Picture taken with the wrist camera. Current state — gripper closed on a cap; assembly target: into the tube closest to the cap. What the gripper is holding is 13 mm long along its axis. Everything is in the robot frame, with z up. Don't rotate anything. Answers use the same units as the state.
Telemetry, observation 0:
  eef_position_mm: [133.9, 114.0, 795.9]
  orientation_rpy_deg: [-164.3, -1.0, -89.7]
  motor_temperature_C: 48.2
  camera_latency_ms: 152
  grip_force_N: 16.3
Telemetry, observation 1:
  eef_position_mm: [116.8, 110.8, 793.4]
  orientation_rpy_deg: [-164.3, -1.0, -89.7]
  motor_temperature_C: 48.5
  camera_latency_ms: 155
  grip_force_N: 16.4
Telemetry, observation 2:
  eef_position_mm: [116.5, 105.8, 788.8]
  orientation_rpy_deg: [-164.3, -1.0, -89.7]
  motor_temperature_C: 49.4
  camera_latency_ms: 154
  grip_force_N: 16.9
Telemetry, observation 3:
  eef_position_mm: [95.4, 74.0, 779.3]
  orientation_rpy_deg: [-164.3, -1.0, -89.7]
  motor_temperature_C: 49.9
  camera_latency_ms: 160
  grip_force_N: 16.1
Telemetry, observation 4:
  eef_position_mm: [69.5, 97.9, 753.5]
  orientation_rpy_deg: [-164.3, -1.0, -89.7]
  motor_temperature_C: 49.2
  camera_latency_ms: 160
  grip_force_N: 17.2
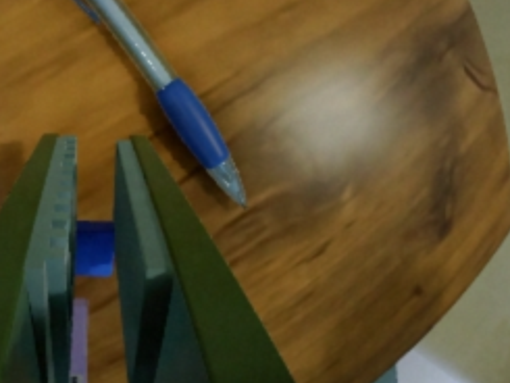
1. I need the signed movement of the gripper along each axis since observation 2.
[-47.0, -7.9, -35.3]
